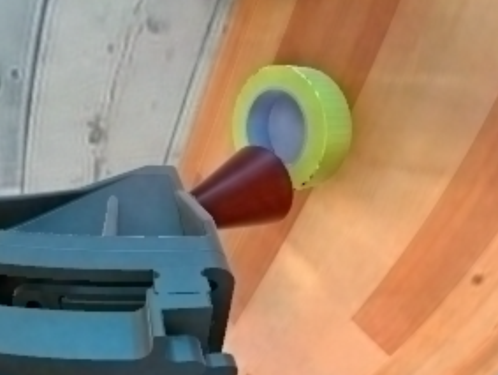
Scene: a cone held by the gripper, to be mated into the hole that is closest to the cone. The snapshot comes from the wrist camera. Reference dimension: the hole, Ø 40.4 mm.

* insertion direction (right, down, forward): [0.76, 0.02, 0.65]
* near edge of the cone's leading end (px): x=293, y=182
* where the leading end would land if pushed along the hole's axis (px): x=284, y=180

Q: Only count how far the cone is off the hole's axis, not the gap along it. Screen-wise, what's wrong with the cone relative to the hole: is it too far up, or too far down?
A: It's too far down on the screen.

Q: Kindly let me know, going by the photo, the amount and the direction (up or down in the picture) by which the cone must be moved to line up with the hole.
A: Up, 26.0 mm
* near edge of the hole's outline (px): x=304, y=123

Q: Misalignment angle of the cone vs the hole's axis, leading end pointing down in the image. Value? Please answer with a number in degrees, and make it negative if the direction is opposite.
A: -9
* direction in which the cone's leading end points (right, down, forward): [0.69, -0.12, 0.71]
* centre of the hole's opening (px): x=273, y=129
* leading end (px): x=260, y=185

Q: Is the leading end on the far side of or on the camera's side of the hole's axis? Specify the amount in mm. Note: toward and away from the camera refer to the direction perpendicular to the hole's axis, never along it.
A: camera's side, 2.7 mm
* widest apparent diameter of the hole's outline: 80 px
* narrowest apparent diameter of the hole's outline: 58 px
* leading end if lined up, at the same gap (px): x=249, y=130
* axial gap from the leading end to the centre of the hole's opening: 16.6 mm
